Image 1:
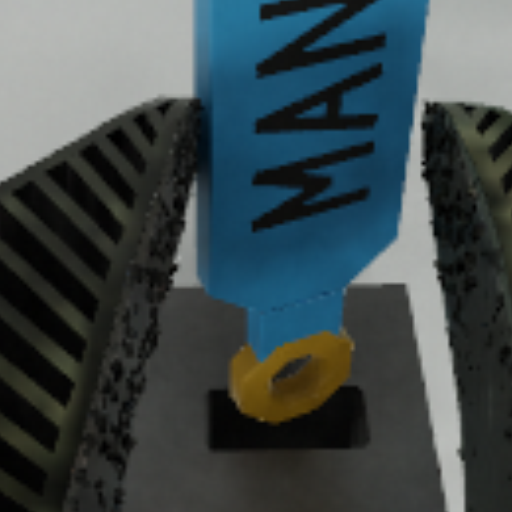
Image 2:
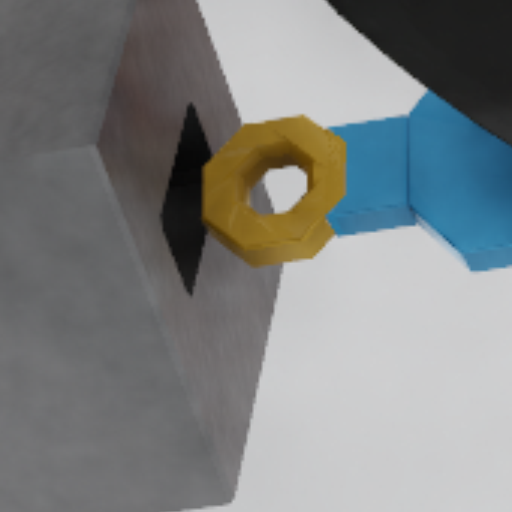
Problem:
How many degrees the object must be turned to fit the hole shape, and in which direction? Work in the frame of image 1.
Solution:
22° clockwise
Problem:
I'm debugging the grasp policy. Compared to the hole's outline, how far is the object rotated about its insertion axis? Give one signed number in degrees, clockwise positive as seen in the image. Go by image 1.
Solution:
-22°
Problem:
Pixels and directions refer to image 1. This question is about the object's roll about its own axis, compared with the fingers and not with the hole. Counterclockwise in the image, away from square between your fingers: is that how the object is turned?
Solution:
Yes
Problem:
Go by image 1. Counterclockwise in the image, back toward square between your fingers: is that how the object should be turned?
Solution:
No
